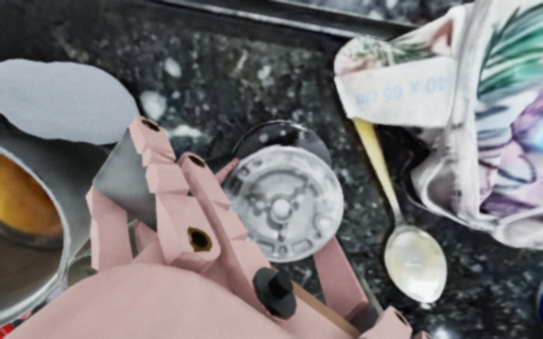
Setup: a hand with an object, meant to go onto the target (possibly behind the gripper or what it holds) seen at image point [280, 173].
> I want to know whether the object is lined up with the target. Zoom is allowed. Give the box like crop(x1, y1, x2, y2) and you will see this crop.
crop(180, 70, 390, 280)
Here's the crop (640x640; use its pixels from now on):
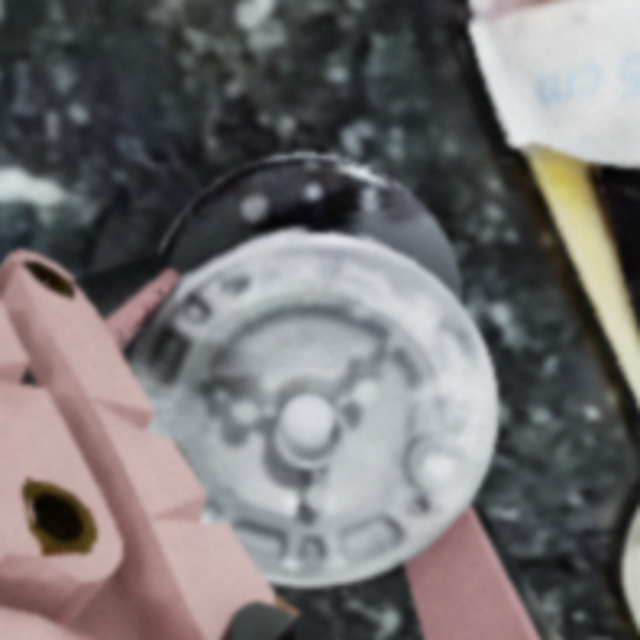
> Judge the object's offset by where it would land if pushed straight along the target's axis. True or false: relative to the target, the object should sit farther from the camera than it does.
False
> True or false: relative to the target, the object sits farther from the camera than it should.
True
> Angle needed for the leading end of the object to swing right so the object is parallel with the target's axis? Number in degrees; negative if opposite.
0
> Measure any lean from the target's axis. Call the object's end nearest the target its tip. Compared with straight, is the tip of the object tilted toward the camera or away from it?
The tip is tilted 4° away from the camera.
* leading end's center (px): (306, 400)
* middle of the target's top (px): (304, 317)
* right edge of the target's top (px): (462, 310)
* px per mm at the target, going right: 4.5
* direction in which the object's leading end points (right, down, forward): [0.03, -0.22, 0.98]
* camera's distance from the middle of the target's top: 14.9 cm
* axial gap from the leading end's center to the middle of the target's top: 4.6 mm
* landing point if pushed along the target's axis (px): (306, 392)
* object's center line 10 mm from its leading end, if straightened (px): (307, 421)
